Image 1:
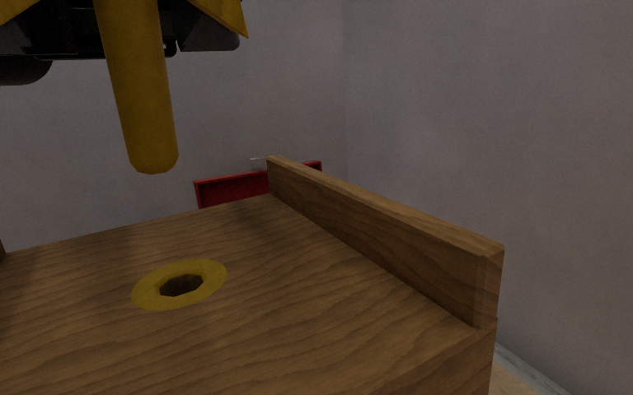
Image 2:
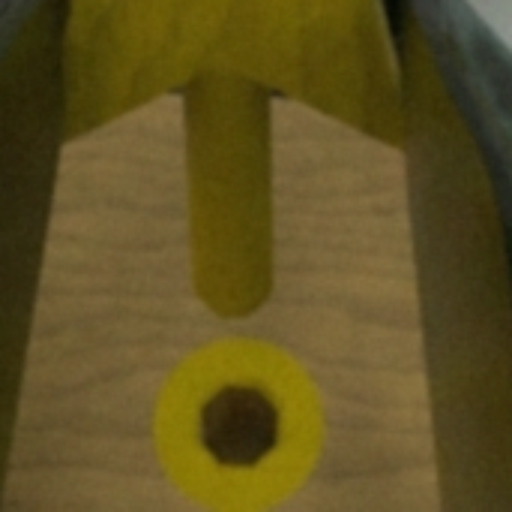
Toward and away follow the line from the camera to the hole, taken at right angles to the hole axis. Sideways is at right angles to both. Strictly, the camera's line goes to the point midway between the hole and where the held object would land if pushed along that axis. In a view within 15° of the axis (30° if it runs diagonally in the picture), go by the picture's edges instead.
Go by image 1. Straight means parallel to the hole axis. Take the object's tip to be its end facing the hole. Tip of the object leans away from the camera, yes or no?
Yes
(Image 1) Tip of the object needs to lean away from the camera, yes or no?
No
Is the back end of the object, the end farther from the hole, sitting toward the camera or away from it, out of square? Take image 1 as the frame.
Toward the camera
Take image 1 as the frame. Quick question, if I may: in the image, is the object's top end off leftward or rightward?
It is off 2° rightward.
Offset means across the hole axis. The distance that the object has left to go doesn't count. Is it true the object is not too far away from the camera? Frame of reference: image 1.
Yes
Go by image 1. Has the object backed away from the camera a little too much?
No
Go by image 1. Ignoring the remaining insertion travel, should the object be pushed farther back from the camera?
Yes.
